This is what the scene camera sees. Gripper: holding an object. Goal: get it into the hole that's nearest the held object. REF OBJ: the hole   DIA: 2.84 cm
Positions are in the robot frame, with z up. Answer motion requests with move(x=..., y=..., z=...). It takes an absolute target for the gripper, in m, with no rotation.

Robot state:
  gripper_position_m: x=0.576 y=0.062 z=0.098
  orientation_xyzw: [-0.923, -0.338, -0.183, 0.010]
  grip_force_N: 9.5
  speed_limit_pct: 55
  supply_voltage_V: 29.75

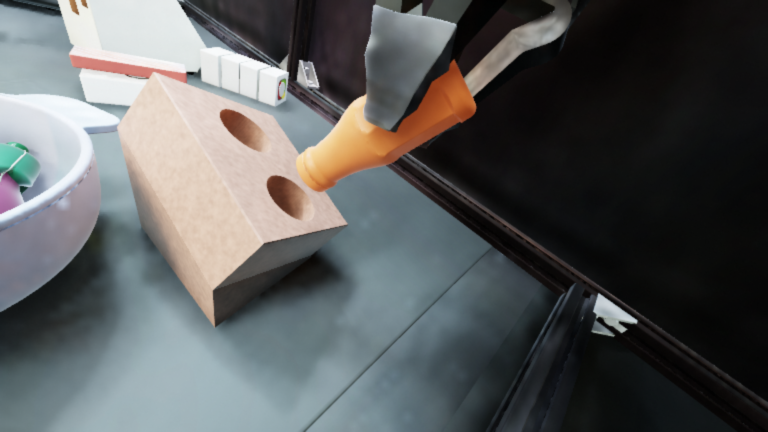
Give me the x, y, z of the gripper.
x=0.576 y=0.062 z=0.098
